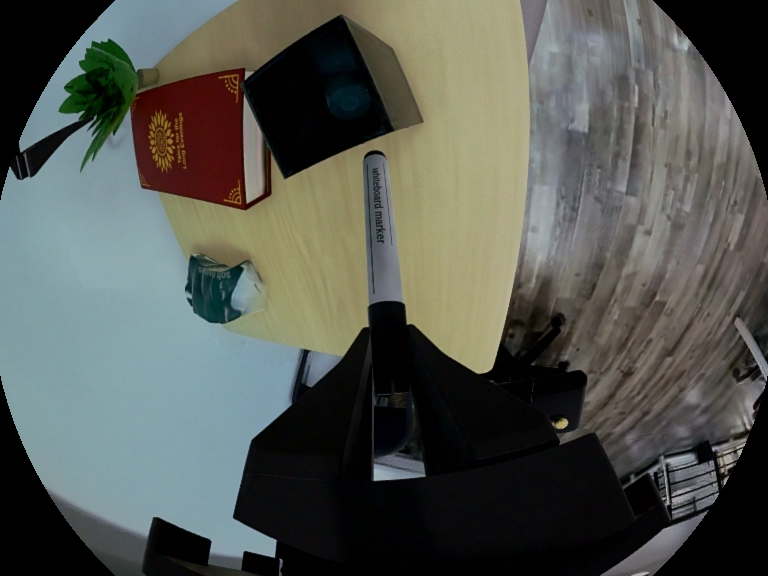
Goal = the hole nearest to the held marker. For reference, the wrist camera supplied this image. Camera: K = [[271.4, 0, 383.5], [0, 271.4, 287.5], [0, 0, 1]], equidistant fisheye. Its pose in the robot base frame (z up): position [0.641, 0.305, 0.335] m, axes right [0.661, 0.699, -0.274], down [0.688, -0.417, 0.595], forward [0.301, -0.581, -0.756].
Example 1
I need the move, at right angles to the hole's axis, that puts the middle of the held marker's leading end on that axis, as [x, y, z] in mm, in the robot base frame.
[3.2, -4.6, -3.2]
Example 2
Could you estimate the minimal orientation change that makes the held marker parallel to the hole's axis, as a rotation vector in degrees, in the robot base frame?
[-4, 11, 4]
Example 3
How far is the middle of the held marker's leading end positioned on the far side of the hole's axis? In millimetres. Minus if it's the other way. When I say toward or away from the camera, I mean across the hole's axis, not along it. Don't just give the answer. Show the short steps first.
Leading end at (374, 157), hole at (350, 103)
Gap along the axis ≈ 87.2 mm
Pushed straight in, it lands at (349, 97)
Its miss has a component of 5.6 px towards the camera
Scale that way ≈ 0.9 px/mm
Offset = 5.6 / 0.9 = 6.2 mm
Answer: -6.2
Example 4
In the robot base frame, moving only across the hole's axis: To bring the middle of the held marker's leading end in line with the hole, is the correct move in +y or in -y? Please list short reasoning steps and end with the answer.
Move right ≈ -1.7 mm, along [0.35, 0.87, -0.35]
Move away from the camera ≈ 6.2 mm, along [0.61, -0.50, -0.61]
y: -1.7 × 0.87 + 6.2 × -0.5 = -4.6 mm
Answer: -y
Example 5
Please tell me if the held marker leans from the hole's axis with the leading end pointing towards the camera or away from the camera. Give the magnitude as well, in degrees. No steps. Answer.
Away, 7 degrees
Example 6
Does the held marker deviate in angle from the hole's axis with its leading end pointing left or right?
Right
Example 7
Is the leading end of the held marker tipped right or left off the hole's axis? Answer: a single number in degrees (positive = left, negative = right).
-11
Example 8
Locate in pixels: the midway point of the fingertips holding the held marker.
(388, 336)
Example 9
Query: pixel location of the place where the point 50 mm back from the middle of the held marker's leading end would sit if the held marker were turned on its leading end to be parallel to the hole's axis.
(397, 215)
